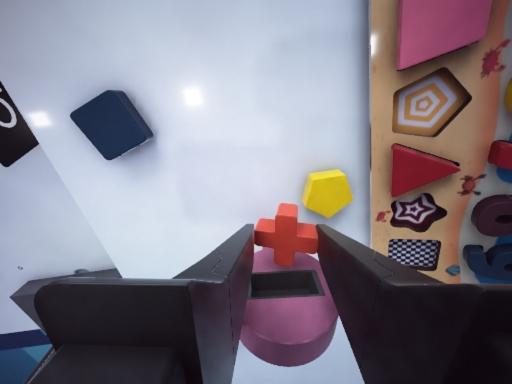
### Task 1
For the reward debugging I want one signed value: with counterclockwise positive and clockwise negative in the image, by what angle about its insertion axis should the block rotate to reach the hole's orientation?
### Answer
16°

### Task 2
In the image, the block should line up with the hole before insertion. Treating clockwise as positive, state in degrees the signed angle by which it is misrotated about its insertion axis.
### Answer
+16°

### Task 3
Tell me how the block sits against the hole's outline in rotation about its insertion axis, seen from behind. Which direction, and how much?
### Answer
Clockwise, 16 degrees

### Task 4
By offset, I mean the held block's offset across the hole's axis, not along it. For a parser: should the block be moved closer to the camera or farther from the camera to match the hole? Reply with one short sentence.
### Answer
It should be moved closer to the camera.

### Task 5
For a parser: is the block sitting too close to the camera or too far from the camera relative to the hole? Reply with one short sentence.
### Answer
It is too far from the camera.

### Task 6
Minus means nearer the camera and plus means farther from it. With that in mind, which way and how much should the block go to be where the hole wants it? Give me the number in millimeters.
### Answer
-8 mm

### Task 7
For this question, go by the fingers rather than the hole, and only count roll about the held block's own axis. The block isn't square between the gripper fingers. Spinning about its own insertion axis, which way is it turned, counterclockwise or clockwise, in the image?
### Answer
clockwise

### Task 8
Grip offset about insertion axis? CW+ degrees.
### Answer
+11°
